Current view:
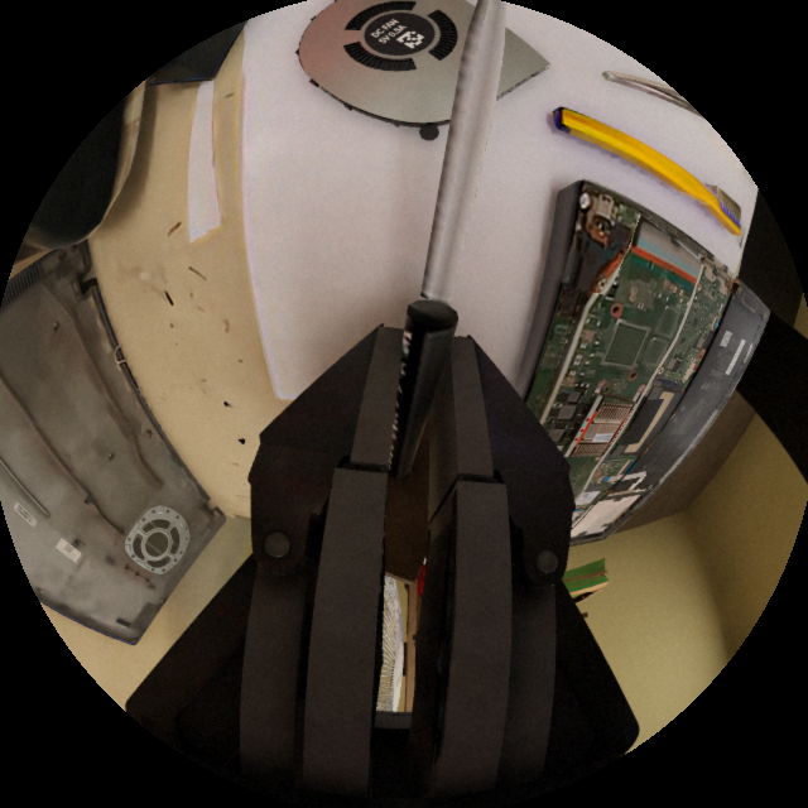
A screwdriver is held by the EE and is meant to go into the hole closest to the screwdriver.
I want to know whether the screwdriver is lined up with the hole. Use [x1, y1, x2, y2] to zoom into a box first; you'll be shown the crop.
[350, 400, 480, 530]
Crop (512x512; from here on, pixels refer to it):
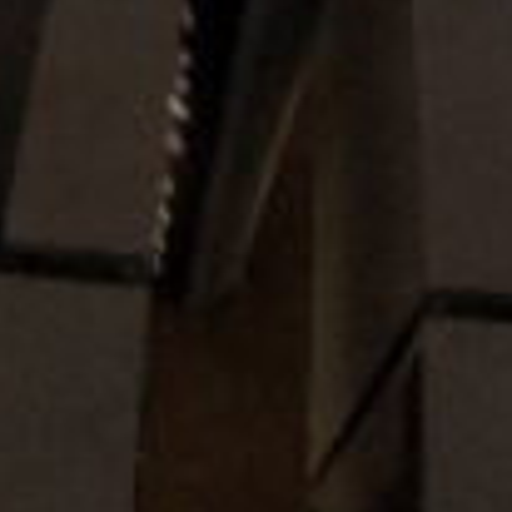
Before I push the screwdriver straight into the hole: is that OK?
Yes. It's lined up and straight, so slide it straight in.
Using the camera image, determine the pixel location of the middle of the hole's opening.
(193, 259)
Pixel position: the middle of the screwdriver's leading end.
(190, 259)
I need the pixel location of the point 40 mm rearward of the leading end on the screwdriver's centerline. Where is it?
(244, 10)
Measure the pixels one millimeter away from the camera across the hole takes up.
8.9
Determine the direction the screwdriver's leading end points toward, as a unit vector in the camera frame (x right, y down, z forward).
[-0.11, 0.62, 0.78]
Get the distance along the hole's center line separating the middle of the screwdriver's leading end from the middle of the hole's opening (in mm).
0.7 mm
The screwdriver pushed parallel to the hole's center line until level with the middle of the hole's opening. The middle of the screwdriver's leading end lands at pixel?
(189, 262)
